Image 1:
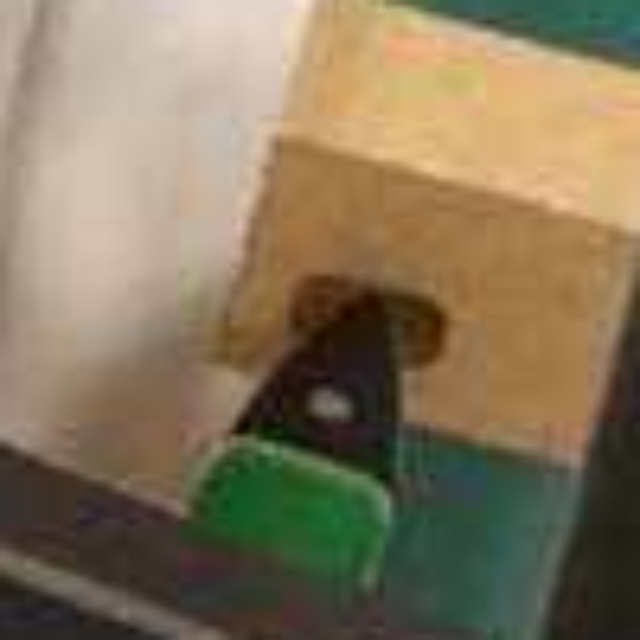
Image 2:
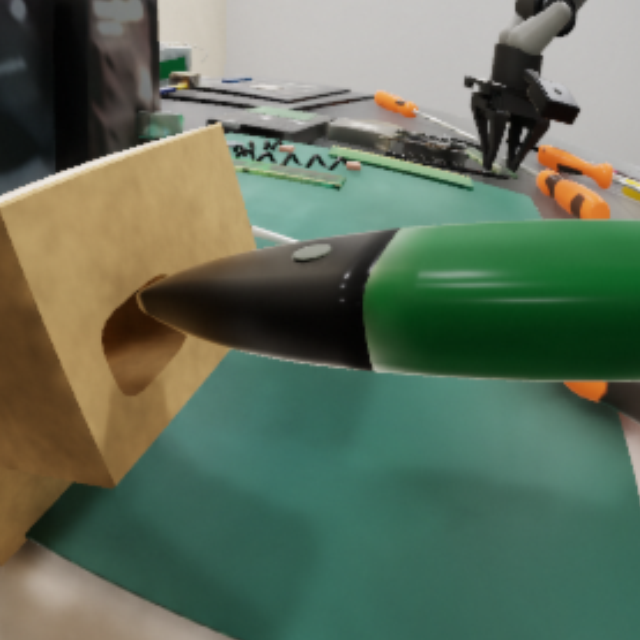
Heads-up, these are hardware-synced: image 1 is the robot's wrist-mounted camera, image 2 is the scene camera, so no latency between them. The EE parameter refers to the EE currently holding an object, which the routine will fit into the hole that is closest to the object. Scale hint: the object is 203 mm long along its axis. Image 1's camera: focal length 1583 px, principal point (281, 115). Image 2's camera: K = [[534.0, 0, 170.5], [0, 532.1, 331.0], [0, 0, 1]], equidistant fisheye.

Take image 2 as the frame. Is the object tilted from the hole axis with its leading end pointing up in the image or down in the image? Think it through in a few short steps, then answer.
Leading end at (142, 299)
50 mm back along its center line: (500, 292)
If it were straight, that would be at (500, 267)
The difference has a component of 26.4 px down in the image
At about 9.27 px/mm, that's 26.4 / 9.27 = 2.8 mm
Its rear end leans asin(2.8 / 50) = 3° that way, so its leading end points up in the image
Answer: Up

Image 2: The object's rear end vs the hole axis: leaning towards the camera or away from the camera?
Towards

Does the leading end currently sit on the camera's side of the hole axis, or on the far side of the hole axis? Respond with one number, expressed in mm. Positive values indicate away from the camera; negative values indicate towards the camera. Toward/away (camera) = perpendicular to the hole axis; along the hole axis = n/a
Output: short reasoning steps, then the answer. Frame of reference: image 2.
Image 2: leading end at (142, 299), hole at (149, 332)
Image 1: leading end at (375, 296), hole at (367, 322)
Let g be the gap along the axis, d the offset away from image 2's camera, and s the offset downward in image 2
s ≈ -5.0 mm
In image 2 it looks -0.7 mm out along the axis: 0.8 g + 0.6 d + 0.02 s = -0.7
In image 1 it looks 0.5 mm across the axis (right is positive): 0.86 d - 0.51 s = 0.5
Solving: g = 1.0 mm, d = -2.4 mm
Answer: -2.4

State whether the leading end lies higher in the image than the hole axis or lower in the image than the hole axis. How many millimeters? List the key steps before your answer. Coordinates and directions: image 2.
Leading end at (142, 299), hole at (149, 332)
Gap along the axis ≈ 1.1 mm
Pushed straight in, it lands at (136, 300)
Its miss has a component of 32.7 px up in the image
Scale that way ≈ 6.5 px/mm
Offset = 32.7 / 6.5 = 5.0 mm
Answer: Higher, 5.0 mm
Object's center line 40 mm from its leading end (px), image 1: (296, 501)
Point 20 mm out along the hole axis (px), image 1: (351, 422)
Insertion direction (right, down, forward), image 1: [0.15, -0.52, 0.84]
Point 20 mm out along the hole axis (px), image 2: (267, 325)
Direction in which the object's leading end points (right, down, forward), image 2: [-0.76, -0.02, 0.65]
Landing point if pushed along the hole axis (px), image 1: (376, 291)
